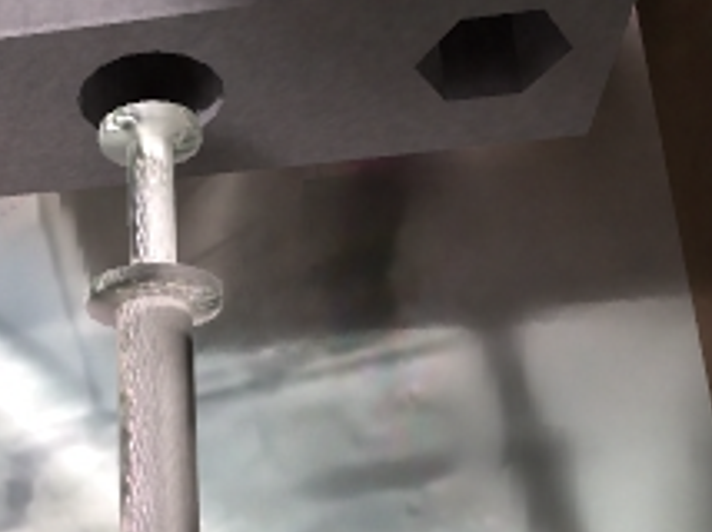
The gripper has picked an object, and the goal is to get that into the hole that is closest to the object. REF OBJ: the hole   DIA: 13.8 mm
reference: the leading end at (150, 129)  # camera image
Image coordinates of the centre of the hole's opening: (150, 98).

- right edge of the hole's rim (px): (225, 94)
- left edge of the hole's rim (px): (77, 103)
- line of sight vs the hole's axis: 54°
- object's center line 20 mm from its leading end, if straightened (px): (155, 313)
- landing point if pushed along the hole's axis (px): (149, 119)
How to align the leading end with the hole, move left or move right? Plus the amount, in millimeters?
0.2 mm right
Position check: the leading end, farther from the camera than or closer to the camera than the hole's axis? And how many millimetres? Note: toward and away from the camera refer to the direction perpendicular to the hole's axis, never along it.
3.3 mm farther
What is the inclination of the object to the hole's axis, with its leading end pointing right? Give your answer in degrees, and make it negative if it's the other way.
0
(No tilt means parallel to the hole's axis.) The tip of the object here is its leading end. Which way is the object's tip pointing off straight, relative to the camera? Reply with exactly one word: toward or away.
toward
